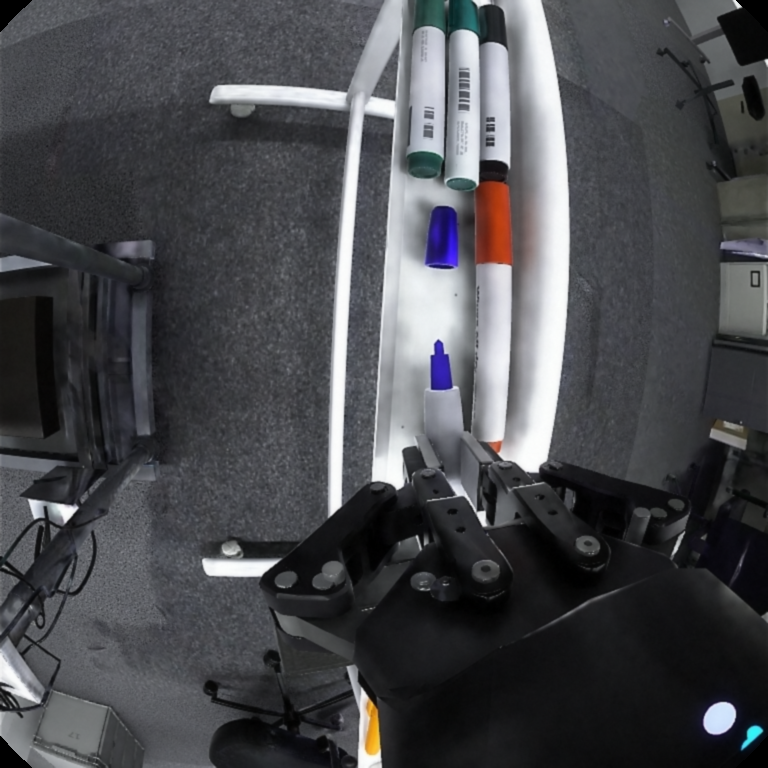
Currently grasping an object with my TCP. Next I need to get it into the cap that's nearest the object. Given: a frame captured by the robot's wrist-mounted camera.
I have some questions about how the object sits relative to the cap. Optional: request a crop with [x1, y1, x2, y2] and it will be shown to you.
[320, 210, 530, 420]
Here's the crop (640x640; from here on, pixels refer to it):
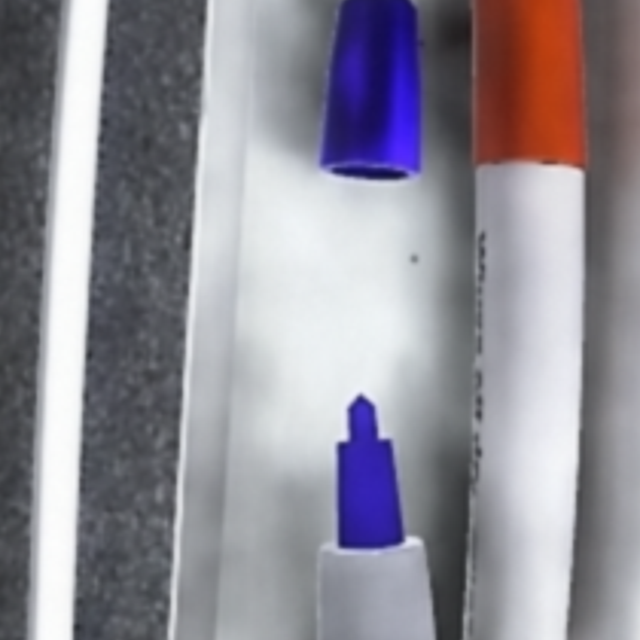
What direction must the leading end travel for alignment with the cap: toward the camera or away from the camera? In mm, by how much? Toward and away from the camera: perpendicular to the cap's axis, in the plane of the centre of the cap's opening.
Hard to tell from this view: probably between 1.0 mm away and 13.0 mm away. A closer look or another angle would help.
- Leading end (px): x=360, y=392
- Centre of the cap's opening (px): x=369, y=172
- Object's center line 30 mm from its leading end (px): x=374, y=596
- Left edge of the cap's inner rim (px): x=330, y=169
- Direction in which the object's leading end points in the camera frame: [-0.09, -0.99, -0.14]
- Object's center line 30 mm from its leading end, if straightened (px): x=343, y=596
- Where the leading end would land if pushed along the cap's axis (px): x=374, y=164
